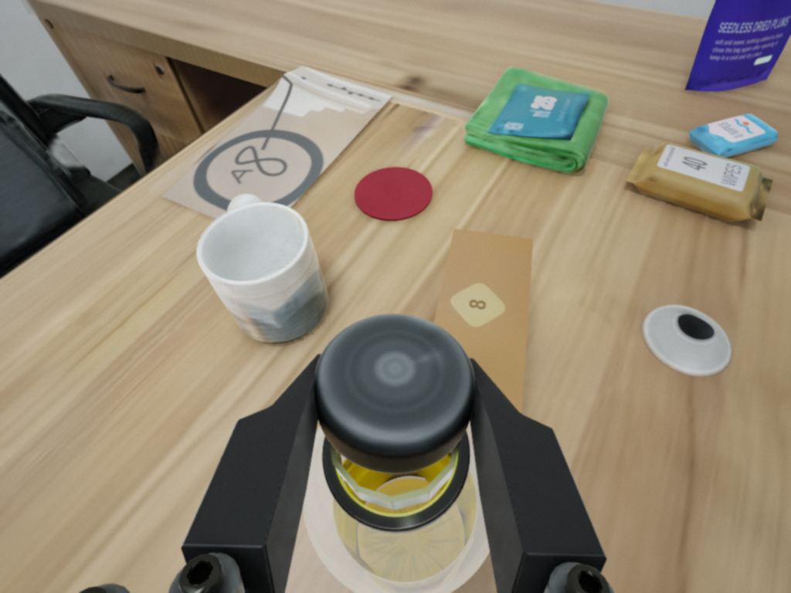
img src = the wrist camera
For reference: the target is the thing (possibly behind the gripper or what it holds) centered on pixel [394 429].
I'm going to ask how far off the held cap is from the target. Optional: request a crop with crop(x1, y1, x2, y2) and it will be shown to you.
crop(250, 270, 560, 580)
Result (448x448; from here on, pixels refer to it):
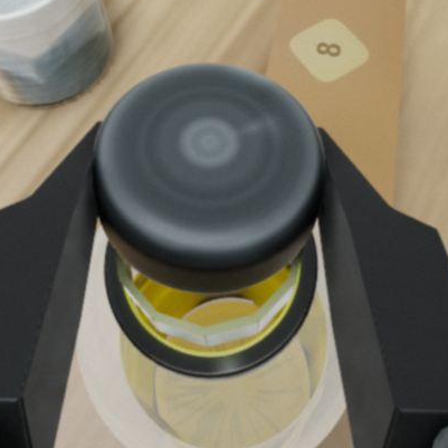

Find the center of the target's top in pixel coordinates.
[208, 229]

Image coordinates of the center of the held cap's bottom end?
[207, 183]

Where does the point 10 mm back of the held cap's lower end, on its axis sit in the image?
[209, 153]

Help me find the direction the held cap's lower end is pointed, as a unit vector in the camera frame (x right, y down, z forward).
[-0.02, 0.69, 0.72]

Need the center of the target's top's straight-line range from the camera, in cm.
11.7 cm

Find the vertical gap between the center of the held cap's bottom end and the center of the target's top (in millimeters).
3.2 mm

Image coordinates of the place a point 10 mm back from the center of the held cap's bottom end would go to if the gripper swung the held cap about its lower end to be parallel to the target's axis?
[204, 160]

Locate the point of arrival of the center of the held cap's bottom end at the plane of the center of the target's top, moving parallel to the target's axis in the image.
[208, 189]

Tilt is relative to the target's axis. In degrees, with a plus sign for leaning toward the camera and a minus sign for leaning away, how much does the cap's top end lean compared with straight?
-7.2°

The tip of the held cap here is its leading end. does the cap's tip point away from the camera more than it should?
no

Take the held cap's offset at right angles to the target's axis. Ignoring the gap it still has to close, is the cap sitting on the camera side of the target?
No

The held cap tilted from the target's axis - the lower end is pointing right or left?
Left

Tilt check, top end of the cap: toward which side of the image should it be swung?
Left
